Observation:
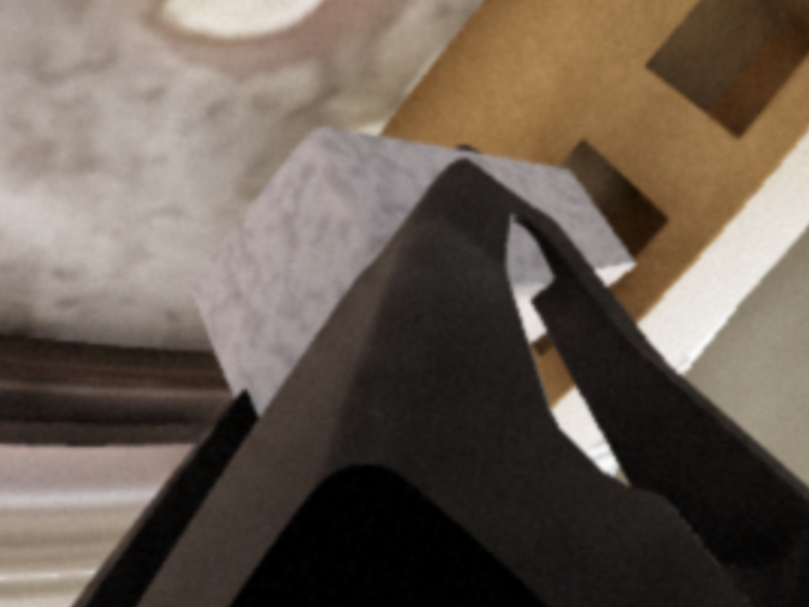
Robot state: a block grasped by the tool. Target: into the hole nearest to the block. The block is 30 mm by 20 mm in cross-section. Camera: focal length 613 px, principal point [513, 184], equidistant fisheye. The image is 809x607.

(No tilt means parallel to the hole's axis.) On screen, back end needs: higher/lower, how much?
Higher, 10°
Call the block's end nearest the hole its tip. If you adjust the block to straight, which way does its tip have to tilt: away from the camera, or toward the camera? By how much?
Toward the camera, 6 degrees
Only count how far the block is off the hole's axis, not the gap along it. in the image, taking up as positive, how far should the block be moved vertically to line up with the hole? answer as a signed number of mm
+4.6 mm
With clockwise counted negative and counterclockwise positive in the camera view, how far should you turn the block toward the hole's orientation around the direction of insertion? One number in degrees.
+12°
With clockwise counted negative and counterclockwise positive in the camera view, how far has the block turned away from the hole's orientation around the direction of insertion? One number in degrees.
-12°
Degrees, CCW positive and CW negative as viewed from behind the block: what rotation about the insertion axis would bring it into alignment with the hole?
12°
